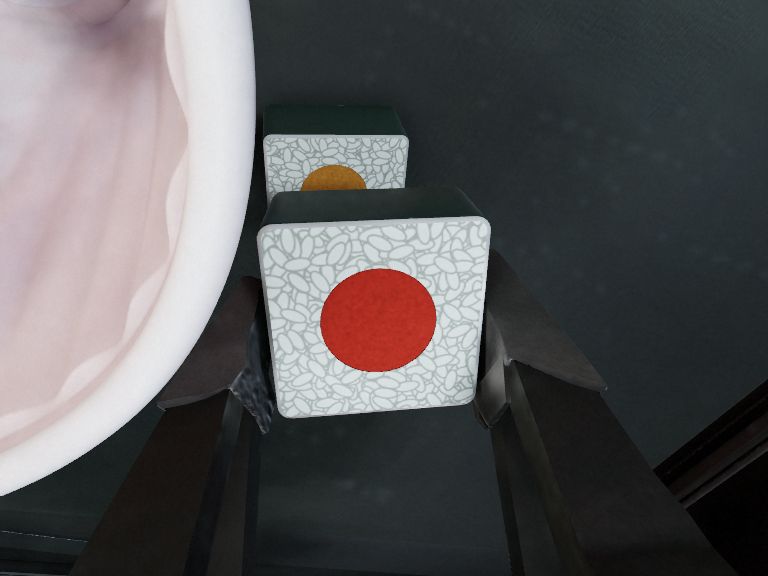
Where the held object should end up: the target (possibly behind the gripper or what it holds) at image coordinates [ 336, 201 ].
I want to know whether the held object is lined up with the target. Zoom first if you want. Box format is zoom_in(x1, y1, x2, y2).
zoom_in(130, 30, 580, 480)
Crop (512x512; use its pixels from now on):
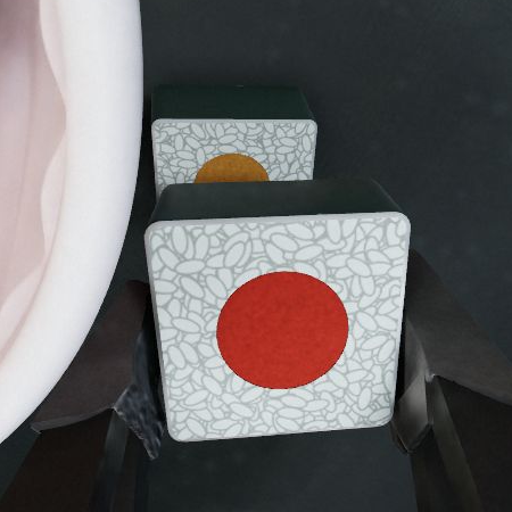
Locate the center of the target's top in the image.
(235, 195)
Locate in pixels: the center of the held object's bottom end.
(274, 280)
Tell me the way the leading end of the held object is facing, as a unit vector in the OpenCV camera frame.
[-0.07, -0.40, 0.91]
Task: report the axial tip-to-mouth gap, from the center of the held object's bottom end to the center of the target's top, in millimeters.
40.0 mm
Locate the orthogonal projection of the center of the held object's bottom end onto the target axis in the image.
(255, 303)
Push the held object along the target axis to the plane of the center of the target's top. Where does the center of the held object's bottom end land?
(249, 175)
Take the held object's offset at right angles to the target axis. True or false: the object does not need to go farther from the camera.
False
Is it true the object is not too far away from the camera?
Yes
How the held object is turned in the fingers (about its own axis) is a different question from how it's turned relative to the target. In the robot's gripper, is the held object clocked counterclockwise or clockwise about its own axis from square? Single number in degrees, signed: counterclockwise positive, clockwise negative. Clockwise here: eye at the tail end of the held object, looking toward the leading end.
-1
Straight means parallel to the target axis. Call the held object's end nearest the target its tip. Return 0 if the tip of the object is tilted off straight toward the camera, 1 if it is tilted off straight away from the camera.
1
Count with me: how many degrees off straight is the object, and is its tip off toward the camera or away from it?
16 degrees, away from the camera.
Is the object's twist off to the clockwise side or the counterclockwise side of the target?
counterclockwise
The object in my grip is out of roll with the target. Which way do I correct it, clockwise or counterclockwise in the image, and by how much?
Clockwise, by 3°.
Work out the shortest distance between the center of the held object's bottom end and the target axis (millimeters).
6.0 mm
